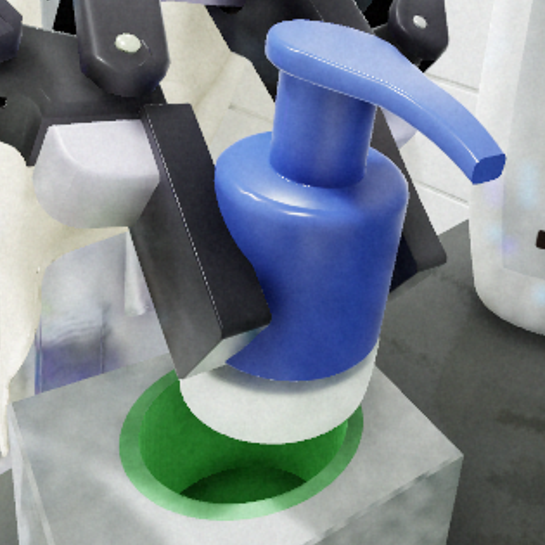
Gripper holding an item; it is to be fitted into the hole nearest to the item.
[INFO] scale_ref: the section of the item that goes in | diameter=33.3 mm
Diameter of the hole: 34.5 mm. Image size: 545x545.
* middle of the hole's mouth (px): x=248, y=419
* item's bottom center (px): x=277, y=370
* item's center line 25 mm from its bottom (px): x=296, y=255
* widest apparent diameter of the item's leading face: 189 px
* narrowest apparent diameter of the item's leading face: 132 px
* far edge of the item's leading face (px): x=280, y=311
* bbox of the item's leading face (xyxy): [179, 312, 367, 444]
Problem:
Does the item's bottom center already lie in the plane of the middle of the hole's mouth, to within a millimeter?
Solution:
no
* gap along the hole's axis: 6.5 mm
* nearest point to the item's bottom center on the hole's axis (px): x=250, y=390
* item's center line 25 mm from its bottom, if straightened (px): x=287, y=249
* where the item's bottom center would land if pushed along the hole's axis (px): x=275, y=399
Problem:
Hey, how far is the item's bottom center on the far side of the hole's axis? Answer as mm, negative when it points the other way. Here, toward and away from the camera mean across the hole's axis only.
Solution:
4.8
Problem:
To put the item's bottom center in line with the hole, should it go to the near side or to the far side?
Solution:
near side
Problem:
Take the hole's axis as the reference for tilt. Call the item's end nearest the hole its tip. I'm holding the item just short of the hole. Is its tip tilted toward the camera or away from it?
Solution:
Away from the camera.
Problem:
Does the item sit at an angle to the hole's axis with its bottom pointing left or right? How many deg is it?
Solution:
3.5° left
